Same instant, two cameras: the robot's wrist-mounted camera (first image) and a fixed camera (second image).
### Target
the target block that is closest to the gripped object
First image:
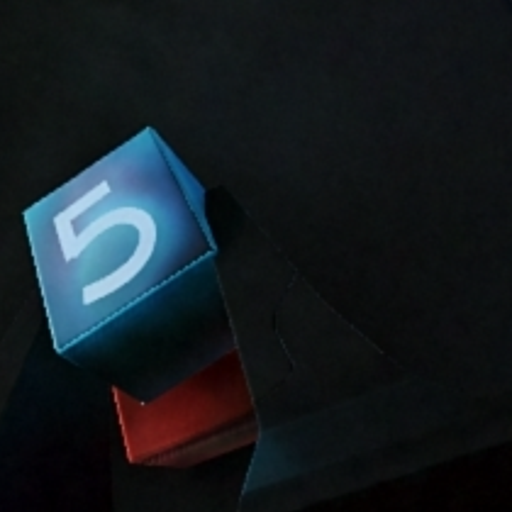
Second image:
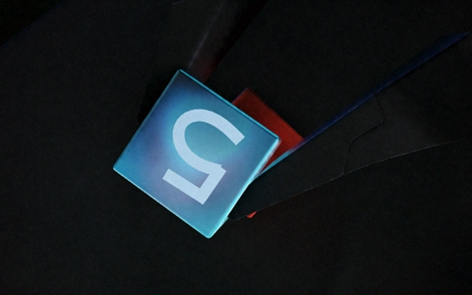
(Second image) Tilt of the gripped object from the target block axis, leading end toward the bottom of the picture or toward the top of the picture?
Up
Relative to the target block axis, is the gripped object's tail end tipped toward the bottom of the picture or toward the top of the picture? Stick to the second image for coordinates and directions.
Down
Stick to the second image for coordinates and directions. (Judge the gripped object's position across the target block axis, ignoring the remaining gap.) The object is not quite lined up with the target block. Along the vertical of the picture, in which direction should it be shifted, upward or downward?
Upward
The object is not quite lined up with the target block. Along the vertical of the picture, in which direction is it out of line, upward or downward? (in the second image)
Downward
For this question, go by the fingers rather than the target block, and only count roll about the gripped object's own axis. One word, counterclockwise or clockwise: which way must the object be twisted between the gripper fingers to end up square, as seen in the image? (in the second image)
clockwise
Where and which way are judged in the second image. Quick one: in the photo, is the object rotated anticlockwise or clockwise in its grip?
It's rotated anticlockwise in its grip.
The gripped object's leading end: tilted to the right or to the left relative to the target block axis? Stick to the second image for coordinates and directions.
Right
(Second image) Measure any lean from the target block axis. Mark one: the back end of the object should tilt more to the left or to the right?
right
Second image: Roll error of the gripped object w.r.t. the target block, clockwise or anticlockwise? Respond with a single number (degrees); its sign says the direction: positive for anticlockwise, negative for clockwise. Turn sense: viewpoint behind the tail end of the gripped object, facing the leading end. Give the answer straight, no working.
9
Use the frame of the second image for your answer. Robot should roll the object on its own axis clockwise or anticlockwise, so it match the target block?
clockwise
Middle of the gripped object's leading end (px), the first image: [182, 294]
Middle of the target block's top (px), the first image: [175, 353]
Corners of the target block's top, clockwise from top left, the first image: [93, 307], [217, 252], [274, 408], [127, 465]
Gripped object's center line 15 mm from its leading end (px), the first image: [147, 263]
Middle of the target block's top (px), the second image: [248, 150]
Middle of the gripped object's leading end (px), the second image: [214, 152]
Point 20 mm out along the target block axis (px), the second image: [248, 140]
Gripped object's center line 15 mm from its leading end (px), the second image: [205, 152]
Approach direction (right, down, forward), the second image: [0.03, 0.15, 0.99]
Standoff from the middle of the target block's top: 5.5 mm
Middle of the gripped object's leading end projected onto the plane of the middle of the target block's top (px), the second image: [215, 154]
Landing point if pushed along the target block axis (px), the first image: [191, 301]
